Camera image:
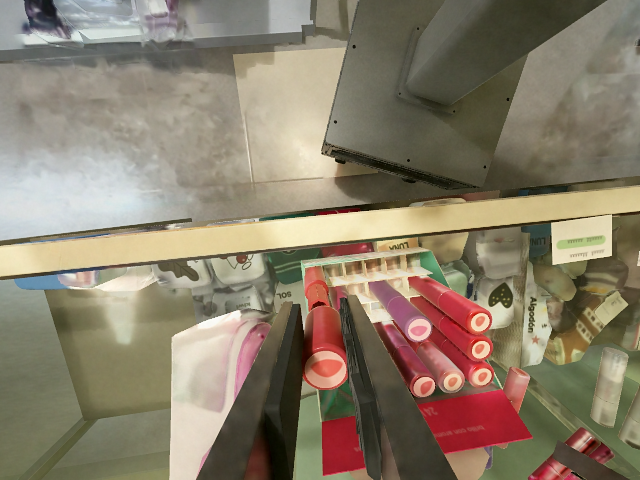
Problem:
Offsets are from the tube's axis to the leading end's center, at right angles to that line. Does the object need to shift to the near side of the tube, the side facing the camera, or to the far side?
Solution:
far
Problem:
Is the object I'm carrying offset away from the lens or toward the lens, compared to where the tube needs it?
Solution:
It's offset toward the lens.
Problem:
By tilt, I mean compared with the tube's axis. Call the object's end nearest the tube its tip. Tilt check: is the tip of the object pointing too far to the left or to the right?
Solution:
right
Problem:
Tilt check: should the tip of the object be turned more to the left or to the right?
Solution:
left
